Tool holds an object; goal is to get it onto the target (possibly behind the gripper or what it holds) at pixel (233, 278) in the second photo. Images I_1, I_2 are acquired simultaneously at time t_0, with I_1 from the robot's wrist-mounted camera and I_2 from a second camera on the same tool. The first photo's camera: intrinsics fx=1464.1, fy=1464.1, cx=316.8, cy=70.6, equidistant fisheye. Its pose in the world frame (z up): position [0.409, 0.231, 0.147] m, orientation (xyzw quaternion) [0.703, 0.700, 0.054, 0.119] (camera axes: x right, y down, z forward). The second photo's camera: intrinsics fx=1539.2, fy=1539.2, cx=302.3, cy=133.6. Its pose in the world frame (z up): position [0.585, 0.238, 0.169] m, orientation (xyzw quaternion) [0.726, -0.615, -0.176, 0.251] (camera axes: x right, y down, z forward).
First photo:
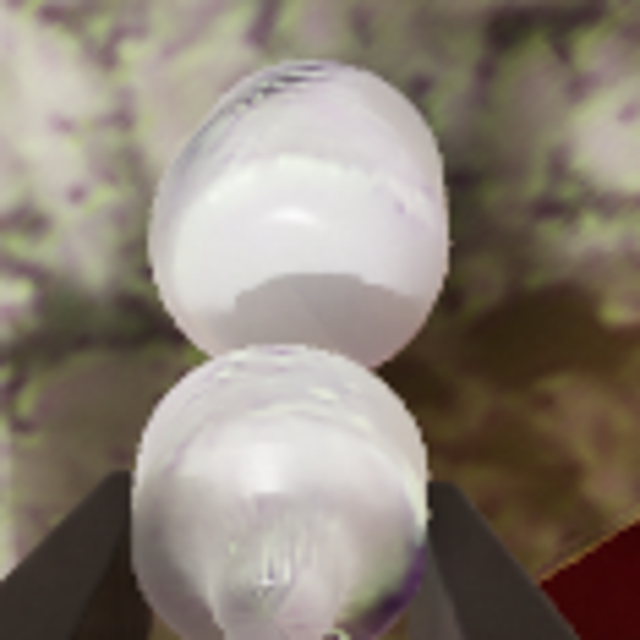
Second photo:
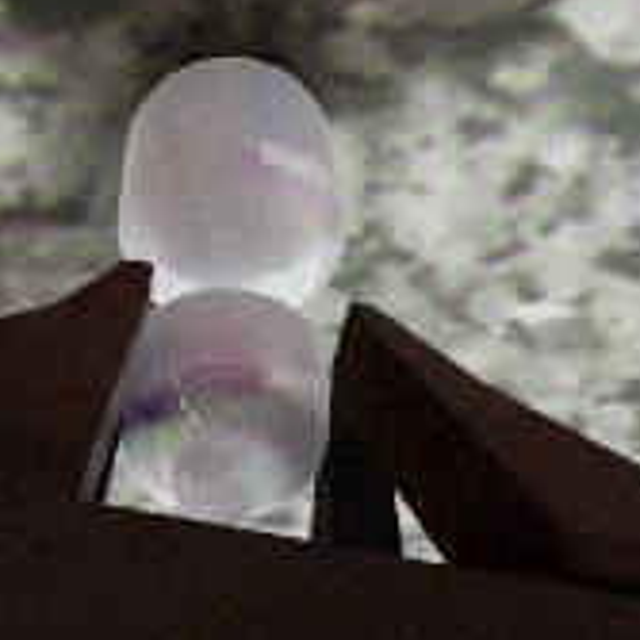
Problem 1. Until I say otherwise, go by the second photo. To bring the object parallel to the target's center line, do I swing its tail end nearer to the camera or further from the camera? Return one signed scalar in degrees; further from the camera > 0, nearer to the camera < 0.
+1
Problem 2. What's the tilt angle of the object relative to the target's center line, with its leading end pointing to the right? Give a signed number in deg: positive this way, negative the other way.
+4
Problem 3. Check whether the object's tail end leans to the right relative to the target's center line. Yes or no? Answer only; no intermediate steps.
no
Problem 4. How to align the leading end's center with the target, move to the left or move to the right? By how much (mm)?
0.7 mm right
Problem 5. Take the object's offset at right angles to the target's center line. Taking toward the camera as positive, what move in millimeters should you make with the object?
-7.3 mm
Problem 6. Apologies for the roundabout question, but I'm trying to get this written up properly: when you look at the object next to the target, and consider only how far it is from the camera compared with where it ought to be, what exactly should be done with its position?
Move it farther from the camera
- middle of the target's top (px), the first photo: (287, 280)
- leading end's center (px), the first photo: (283, 467)
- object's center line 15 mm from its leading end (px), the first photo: (276, 571)
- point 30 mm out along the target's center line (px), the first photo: (242, 433)
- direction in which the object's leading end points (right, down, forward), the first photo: [0.01, -0.25, 0.97]
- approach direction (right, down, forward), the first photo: [0.09, -0.24, 0.97]
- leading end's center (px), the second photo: (229, 362)
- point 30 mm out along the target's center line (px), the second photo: (238, 459)
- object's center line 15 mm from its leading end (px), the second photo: (220, 463)
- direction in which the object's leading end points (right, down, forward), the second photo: [0.02, -0.57, 0.82]
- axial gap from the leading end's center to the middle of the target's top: 22.5 mm
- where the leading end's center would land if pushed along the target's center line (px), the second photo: (226, 233)
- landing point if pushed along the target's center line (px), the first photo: (310, 350)
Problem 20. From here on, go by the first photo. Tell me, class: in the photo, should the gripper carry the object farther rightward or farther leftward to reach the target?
It should carry it farther leftward.
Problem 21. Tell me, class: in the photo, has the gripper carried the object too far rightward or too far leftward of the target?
It has carried it too far rightward.
